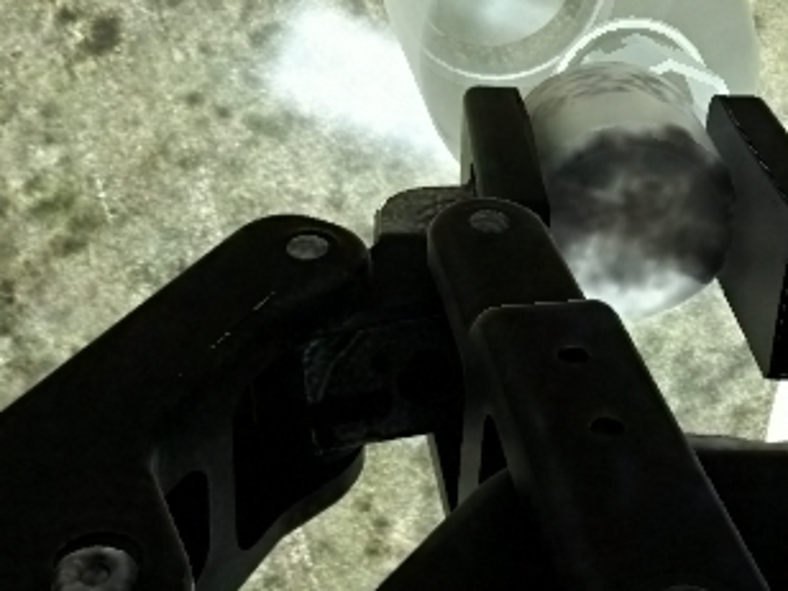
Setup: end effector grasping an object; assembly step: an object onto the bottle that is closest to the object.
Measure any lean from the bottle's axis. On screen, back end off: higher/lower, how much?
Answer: Lower, 8°
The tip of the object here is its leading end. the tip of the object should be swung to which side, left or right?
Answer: left
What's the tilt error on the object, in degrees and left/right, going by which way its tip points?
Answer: 4° right
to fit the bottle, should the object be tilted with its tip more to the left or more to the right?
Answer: left
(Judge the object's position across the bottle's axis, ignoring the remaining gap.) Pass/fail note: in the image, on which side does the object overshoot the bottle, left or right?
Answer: Left
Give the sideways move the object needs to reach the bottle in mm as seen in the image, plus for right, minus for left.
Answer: +12.5 mm
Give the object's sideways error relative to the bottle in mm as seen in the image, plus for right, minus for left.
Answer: -12.5 mm
